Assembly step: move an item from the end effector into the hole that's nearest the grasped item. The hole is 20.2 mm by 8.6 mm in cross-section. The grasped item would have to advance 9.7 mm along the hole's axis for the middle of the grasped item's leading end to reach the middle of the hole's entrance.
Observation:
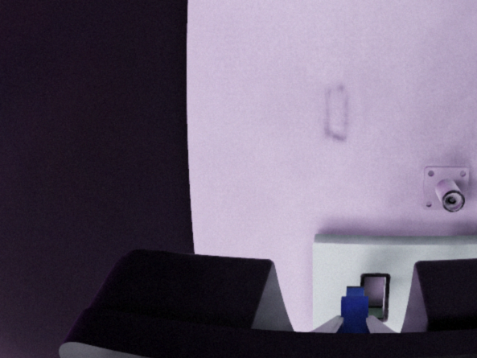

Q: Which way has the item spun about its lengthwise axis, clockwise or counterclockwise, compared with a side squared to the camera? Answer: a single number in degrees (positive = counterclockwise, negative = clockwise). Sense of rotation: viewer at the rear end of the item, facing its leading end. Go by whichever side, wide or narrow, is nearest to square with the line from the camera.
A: 2

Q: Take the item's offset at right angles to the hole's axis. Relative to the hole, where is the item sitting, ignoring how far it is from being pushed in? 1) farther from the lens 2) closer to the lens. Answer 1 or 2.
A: 2

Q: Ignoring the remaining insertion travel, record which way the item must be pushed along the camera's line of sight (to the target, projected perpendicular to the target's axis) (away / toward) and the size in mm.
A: Away, 3 mm

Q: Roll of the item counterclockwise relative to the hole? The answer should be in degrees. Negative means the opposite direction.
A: 2

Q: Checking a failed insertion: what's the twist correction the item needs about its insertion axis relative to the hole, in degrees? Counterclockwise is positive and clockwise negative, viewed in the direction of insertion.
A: -2°

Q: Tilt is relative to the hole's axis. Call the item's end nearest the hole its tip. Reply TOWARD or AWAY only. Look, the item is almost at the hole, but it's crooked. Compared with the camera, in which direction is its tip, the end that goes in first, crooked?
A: TOWARD

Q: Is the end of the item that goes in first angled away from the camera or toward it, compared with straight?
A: toward
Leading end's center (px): (355,305)
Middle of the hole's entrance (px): (374,298)
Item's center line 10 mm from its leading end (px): (355,321)
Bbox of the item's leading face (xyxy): [346, 286, 364, 324]
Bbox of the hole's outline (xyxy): [362, 276, 386, 319]
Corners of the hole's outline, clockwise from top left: (364,276), (386,276), (383,319), (362,318)
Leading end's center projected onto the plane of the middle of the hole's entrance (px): (355,293)
